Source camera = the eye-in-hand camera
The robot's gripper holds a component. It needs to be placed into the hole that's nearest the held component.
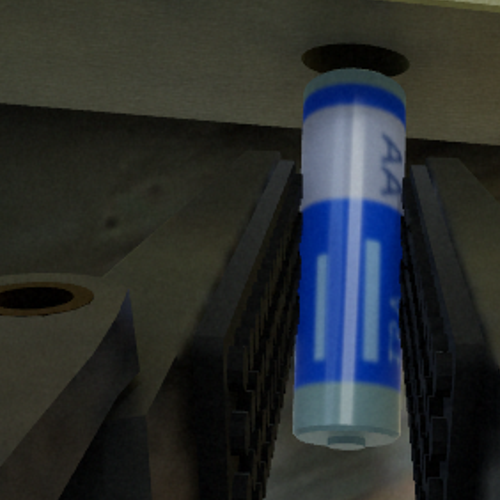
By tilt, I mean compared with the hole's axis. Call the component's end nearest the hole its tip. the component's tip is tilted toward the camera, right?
no

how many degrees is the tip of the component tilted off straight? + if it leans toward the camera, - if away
-13°

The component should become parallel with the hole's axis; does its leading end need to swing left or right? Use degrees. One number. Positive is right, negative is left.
1

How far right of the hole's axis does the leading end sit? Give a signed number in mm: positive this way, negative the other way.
0.0

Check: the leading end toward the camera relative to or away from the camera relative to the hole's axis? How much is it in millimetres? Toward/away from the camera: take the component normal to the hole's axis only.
0.4 mm away
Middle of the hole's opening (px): (355, 62)
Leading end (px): (354, 93)
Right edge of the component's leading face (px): (405, 96)
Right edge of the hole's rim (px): (410, 65)
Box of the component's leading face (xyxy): [303, 65, 406, 118]
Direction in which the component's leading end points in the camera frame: [0.02, -0.99, 0.15]
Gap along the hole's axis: 4.0 mm
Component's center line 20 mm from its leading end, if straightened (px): (349, 241)
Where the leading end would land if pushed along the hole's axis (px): (356, 63)
